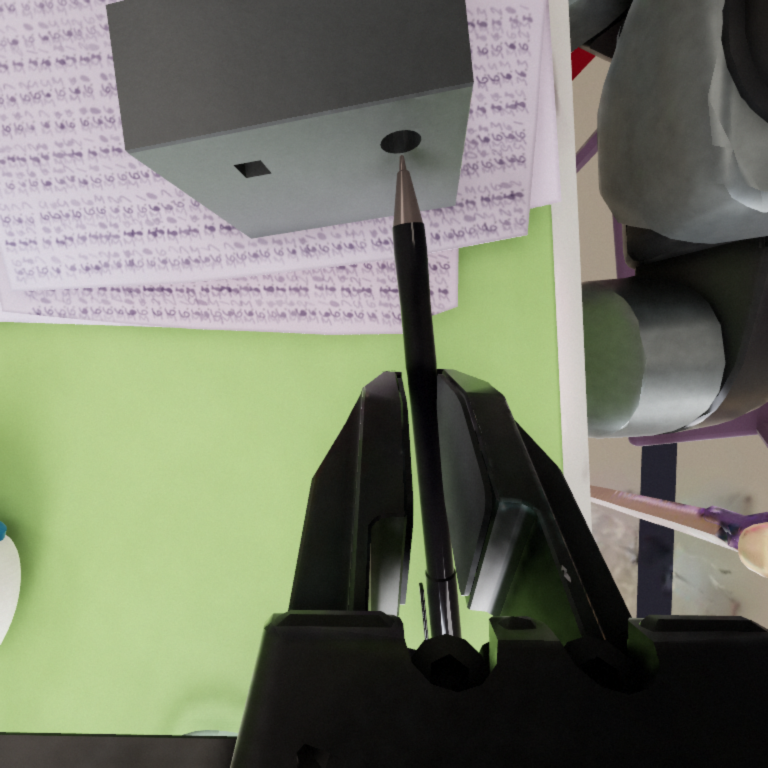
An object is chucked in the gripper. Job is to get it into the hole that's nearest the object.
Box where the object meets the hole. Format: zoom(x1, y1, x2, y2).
zoom(290, 110, 480, 300)
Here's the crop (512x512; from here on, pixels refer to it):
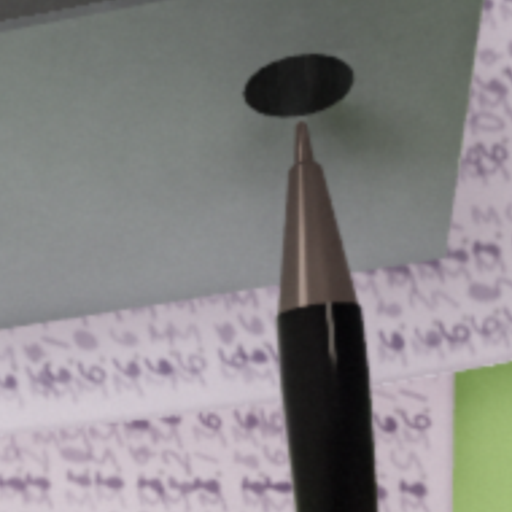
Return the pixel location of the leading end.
(300, 120)
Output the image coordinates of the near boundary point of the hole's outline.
(295, 55)
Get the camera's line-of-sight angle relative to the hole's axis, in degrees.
62°
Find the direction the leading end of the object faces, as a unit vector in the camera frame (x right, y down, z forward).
[-0.11, -0.98, -0.17]
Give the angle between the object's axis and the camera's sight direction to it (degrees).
71°
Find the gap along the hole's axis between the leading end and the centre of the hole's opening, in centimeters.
0.2 cm
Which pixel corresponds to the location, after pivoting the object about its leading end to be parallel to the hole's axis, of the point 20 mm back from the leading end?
(326, 351)
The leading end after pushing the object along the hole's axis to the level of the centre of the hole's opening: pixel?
(298, 102)
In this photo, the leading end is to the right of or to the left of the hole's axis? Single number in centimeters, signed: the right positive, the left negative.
0.0
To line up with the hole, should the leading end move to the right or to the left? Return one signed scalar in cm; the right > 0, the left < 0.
0.0
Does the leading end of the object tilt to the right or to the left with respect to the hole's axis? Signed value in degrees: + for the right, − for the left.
1
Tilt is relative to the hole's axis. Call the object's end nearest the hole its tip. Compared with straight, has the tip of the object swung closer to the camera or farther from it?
closer
